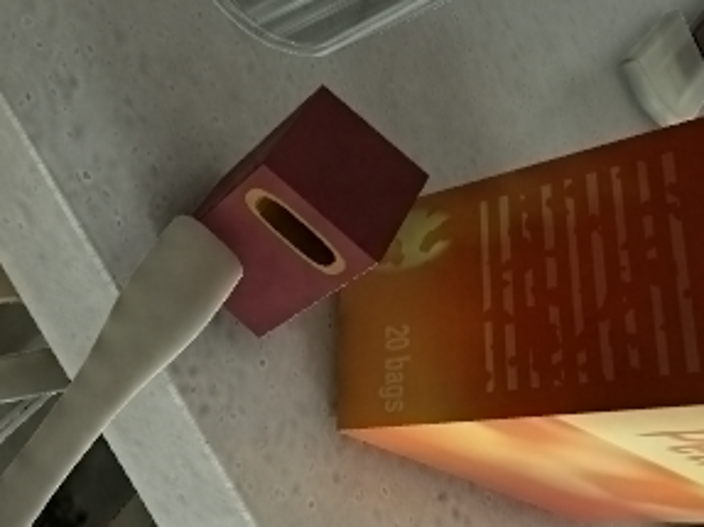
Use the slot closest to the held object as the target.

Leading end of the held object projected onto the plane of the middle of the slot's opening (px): (222, 227)
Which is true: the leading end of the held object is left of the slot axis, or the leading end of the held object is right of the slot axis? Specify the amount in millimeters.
Left, 15 mm
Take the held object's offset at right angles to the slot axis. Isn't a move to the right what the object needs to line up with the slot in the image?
Yes
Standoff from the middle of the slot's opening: 6 mm
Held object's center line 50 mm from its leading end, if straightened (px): (113, 371)
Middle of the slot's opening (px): (294, 231)
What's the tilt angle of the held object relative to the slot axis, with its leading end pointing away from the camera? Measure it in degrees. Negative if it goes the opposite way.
6
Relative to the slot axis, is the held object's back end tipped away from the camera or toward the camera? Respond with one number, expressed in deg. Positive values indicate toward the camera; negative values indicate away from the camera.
6
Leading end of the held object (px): (212, 241)
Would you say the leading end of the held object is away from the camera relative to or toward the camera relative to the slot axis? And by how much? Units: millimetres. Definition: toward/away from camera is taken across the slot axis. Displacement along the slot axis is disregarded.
Away, 13 mm
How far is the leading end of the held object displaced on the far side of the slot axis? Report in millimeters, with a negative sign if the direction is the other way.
13
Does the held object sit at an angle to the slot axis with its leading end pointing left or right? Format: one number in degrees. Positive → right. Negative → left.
-1
